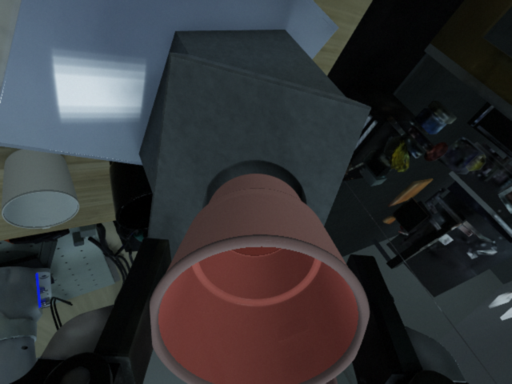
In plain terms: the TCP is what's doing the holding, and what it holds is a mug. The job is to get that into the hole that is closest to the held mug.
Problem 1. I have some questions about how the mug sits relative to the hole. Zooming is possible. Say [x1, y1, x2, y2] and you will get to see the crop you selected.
[90, 10, 400, 320]
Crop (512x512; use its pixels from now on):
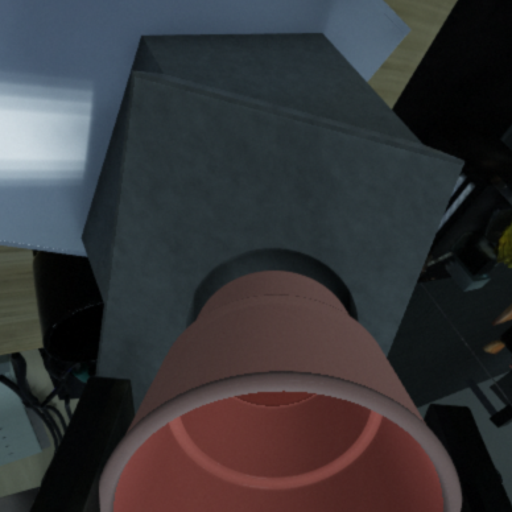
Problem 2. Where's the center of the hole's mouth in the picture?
(272, 330)
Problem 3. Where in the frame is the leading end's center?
(273, 343)
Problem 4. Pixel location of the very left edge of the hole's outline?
(186, 331)
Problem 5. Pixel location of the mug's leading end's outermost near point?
(272, 268)
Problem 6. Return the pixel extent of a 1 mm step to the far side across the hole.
3.0
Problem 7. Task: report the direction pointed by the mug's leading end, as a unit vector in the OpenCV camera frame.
[-0.02, -0.41, 0.91]
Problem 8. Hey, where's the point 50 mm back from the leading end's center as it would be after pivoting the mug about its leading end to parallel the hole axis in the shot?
(274, 464)
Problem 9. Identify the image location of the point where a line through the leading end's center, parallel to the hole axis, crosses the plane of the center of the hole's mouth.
(273, 338)
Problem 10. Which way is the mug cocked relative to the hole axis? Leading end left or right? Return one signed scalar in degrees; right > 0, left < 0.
-1
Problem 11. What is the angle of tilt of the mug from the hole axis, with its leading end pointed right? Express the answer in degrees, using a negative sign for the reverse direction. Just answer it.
-1
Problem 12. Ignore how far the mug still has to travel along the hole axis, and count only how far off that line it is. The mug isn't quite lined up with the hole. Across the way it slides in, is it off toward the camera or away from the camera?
away
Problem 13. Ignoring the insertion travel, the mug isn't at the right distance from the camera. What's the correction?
Bring it closer to the camera.
